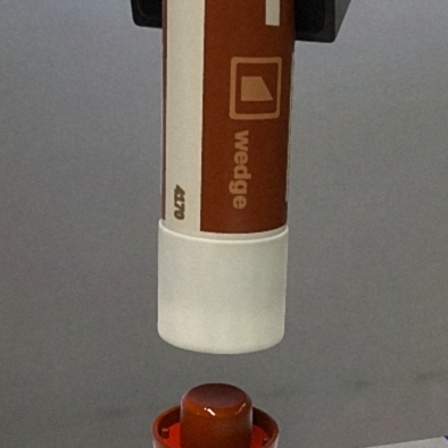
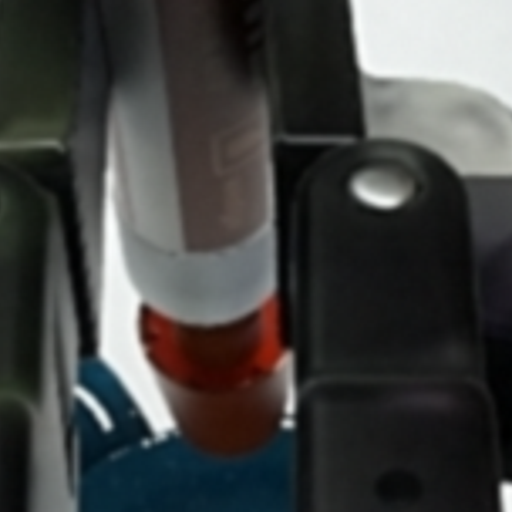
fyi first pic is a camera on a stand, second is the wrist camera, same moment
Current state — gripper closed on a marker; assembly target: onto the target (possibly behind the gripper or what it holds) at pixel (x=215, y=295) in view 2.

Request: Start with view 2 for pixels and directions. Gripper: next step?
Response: Swing the marker's top 5° away from the camera, pivoting on its lower end. Then guide it straight on.
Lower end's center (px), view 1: [221, 333]
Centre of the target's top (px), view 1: [216, 395]
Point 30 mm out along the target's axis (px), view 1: [221, 204]
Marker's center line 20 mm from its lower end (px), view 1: [224, 199]
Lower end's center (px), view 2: [206, 249]
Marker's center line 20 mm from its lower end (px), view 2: [197, 162]
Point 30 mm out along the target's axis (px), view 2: [197, 148]
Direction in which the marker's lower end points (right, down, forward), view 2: [0.03, 0.44, 0.90]
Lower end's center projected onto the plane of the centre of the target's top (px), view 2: [211, 295]
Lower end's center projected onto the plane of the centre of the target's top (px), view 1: [219, 395]

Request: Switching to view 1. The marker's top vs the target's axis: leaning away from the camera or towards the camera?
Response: Away

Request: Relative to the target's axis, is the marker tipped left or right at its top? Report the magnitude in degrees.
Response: 0°
